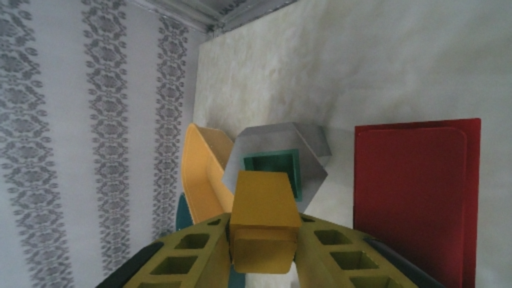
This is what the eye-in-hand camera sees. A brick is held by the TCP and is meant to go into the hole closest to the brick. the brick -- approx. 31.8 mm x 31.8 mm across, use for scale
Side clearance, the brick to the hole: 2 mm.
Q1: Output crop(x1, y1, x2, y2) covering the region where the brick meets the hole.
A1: crop(150, 100, 320, 270)
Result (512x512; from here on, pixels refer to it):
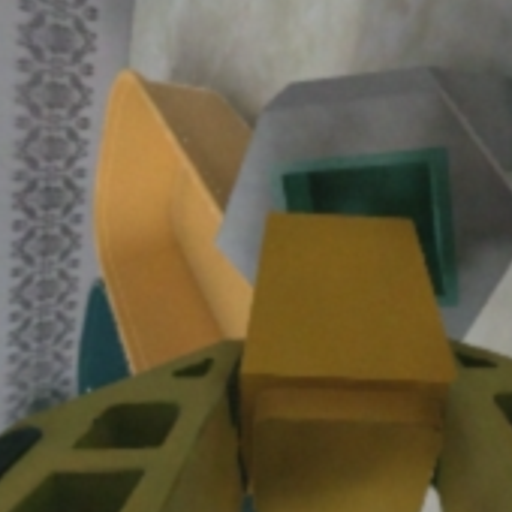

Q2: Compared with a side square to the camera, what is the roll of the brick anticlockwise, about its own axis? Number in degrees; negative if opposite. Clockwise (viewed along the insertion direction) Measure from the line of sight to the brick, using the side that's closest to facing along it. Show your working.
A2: Across its leading end, its midline runs from [266, 267] to [402, 273]
Square to the camera, that would run from [266, 272] to [402, 267]
So it's rolled about 6° clockwise
=> -6

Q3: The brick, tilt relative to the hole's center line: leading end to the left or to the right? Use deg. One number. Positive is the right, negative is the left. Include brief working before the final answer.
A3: Leading end at [334, 270]
30 mm back along its center line: [339, 393]
If it were straight, that would be at [313, 372]
The difference has a component of 29.1 px to the right
At about 5.85 px/mm, that's 29.1 / 5.85 = 5.0 mm
Its back end leans asin(5.0 / 30) = 10° that way, so its leading end points to the left
=> -10

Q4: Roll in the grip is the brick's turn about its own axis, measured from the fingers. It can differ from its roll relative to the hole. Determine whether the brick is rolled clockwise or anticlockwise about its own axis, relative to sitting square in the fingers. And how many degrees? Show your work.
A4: Across its leading end, its midline runs from [266, 267] to [402, 273]
Square in the fingers, that would run from [266, 271] to [402, 268]
So it's rolled about 5° clockwise
=> Clockwise, 5°

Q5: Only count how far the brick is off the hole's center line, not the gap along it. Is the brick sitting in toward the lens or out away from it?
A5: out

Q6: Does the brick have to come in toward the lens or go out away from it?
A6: in

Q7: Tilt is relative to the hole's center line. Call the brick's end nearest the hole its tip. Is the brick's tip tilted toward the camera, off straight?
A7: Yes.

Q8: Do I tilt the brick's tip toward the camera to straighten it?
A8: No.

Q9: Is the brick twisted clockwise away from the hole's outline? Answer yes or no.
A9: Yes

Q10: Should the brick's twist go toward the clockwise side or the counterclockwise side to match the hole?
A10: counterclockwise

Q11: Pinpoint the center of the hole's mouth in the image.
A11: [364, 236]

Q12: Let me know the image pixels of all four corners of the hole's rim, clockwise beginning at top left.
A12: [280, 174], [433, 160], [445, 296], [304, 300]

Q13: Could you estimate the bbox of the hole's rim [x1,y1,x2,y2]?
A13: [280, 160, 445, 300]

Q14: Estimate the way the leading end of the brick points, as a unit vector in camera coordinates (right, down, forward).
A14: [0.00, -0.45, 0.89]

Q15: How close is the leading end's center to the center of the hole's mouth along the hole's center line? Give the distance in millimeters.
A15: 7.3 mm

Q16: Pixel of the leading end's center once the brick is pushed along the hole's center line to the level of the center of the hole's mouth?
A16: [337, 253]
